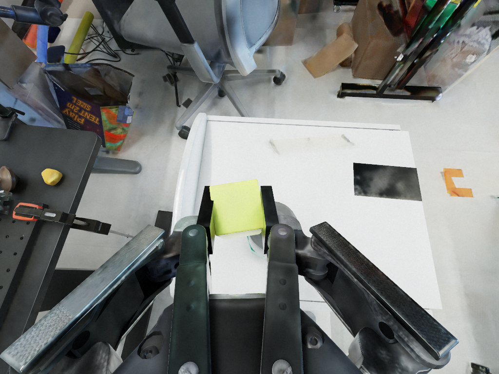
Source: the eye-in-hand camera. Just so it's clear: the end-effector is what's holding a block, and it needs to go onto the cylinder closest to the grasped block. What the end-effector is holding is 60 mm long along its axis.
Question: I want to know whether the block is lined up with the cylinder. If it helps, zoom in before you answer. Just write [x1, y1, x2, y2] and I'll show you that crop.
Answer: [130, 150, 310, 330]
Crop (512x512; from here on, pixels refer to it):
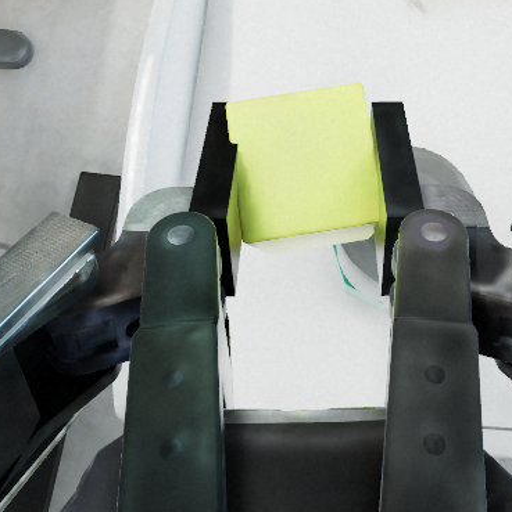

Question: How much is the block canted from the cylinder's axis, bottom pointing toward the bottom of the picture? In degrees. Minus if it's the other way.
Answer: -5

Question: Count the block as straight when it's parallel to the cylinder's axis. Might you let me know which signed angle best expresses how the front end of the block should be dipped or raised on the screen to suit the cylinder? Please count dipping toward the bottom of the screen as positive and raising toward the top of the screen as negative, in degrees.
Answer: +5°

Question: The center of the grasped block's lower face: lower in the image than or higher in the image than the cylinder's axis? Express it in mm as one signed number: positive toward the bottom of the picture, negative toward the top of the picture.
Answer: -4.7

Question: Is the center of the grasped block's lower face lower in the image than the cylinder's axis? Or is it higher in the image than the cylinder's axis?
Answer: Higher

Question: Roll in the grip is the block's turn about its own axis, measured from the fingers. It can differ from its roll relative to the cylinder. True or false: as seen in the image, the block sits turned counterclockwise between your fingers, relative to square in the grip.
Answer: True

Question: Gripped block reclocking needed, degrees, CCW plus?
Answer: -8°

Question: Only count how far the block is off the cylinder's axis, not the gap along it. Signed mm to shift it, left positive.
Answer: -27.7 mm

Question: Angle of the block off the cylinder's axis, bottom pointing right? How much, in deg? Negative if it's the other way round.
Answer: -1

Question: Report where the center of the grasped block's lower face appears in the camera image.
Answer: (311, 195)

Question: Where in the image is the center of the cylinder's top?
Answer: (406, 217)

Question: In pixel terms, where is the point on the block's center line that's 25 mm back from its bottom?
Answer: (309, 183)

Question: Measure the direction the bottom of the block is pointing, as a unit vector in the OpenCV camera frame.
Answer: [-0.01, 0.25, 0.97]

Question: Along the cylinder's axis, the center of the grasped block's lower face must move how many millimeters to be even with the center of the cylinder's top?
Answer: Unclear from nearly end-on: probably 0 to 14 mm. A side view would settle it.

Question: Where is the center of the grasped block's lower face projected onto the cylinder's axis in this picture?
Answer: (408, 211)

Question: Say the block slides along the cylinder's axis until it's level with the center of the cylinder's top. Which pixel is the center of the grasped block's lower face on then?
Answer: (313, 202)
